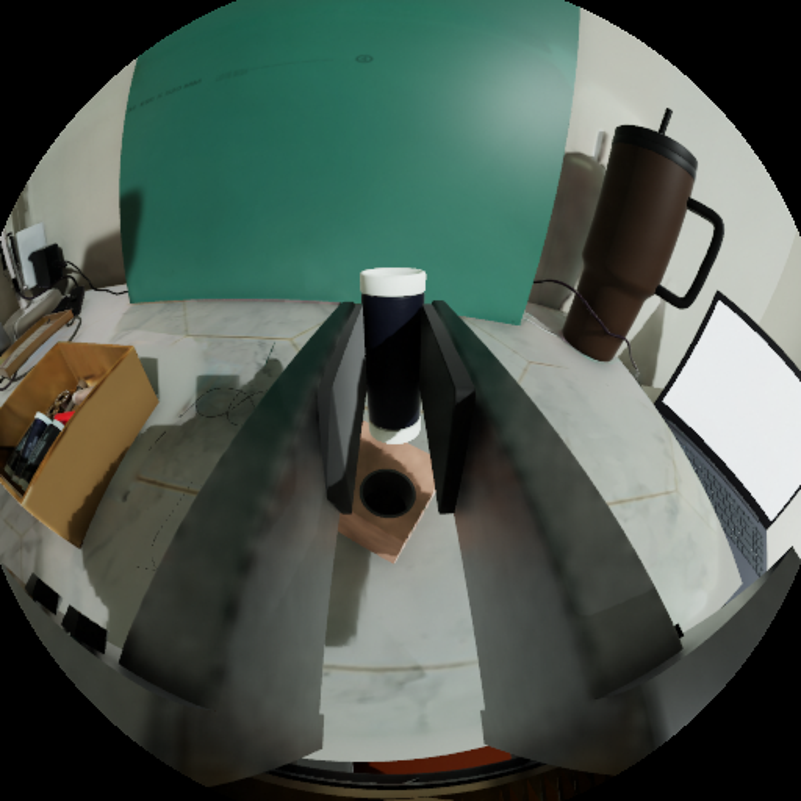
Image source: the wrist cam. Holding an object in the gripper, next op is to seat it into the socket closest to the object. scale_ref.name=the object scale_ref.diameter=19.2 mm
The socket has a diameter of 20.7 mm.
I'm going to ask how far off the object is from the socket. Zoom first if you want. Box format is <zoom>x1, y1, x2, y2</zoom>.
<zoom>220, 250, 590, 620</zoom>
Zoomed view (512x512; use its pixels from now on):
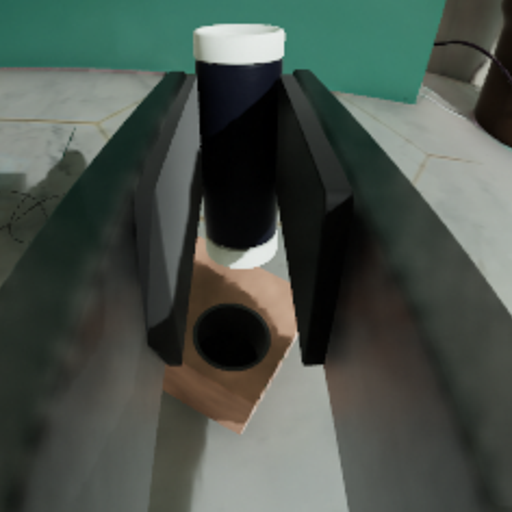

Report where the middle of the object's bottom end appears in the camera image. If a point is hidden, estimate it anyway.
[241, 247]

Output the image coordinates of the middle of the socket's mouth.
[231, 335]

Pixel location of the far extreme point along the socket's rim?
[237, 307]

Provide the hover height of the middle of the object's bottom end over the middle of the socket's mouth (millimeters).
24.7 mm

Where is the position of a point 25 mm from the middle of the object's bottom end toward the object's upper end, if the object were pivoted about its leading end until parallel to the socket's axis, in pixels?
[254, 176]

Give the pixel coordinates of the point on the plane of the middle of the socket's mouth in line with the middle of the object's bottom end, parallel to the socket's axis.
[231, 297]

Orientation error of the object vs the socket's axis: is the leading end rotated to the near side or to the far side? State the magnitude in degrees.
Near side, 11°

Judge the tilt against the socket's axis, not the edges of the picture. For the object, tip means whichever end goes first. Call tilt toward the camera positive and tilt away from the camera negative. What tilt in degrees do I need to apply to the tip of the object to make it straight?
-11°

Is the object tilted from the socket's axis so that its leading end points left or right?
Right

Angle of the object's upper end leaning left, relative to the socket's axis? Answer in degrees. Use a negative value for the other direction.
+9

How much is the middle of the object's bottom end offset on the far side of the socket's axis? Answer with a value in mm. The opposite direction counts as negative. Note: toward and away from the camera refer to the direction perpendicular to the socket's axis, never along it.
+13.7

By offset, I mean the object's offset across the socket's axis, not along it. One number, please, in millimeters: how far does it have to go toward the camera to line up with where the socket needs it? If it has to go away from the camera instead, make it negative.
+13.7 mm
